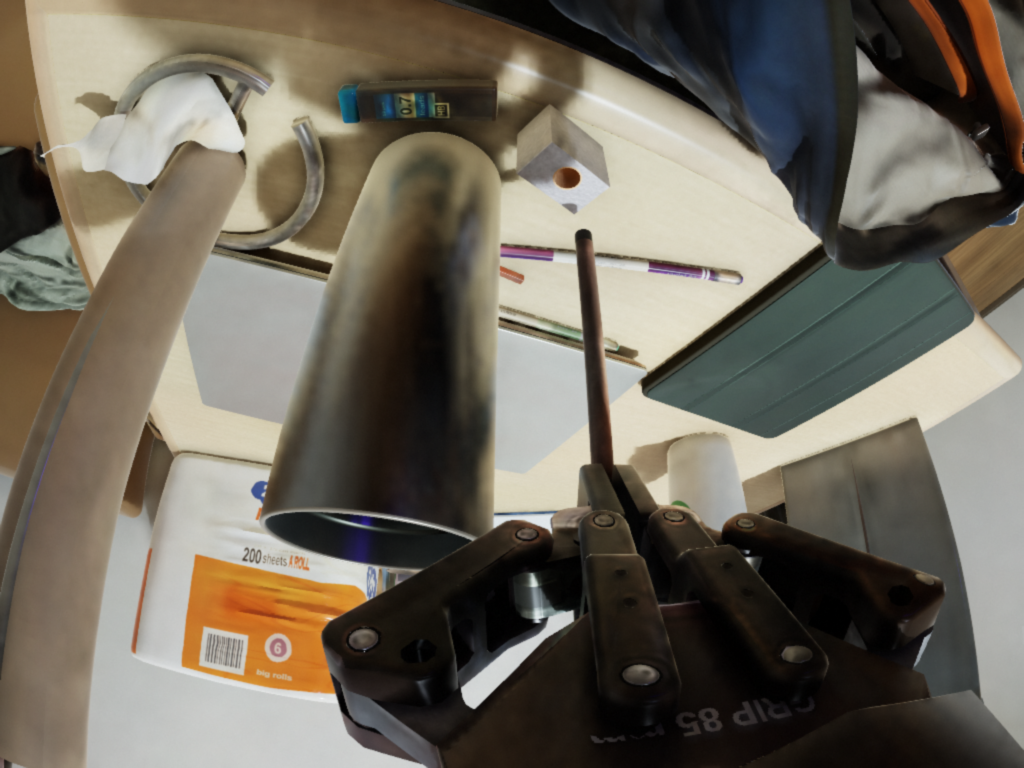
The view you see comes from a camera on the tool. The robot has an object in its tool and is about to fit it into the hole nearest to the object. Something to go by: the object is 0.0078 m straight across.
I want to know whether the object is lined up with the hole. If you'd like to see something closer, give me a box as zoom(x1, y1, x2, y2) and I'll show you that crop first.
zoom(510, 160, 660, 310)
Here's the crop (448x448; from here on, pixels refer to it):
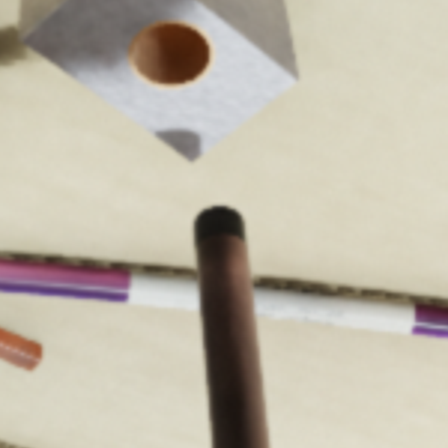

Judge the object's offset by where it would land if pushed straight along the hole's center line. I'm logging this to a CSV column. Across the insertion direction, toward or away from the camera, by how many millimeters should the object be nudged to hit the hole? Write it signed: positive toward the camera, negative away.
18

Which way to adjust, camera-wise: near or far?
Near.

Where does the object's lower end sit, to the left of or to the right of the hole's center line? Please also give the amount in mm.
5 mm right

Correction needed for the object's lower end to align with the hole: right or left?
left

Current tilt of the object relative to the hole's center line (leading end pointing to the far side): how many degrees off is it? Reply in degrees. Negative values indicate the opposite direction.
-3

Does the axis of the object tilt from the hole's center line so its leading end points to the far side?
no

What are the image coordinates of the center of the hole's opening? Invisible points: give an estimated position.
(171, 55)

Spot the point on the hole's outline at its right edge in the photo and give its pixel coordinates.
(210, 51)

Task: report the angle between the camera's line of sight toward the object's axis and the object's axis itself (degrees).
45

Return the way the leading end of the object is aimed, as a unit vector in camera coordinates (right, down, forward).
[0.01, -0.88, 0.47]

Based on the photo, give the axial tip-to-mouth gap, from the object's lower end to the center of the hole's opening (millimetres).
18

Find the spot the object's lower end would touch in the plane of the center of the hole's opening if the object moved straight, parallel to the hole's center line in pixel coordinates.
(210, 145)

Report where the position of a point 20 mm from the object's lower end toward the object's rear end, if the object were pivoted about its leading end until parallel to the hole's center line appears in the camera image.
(227, 314)
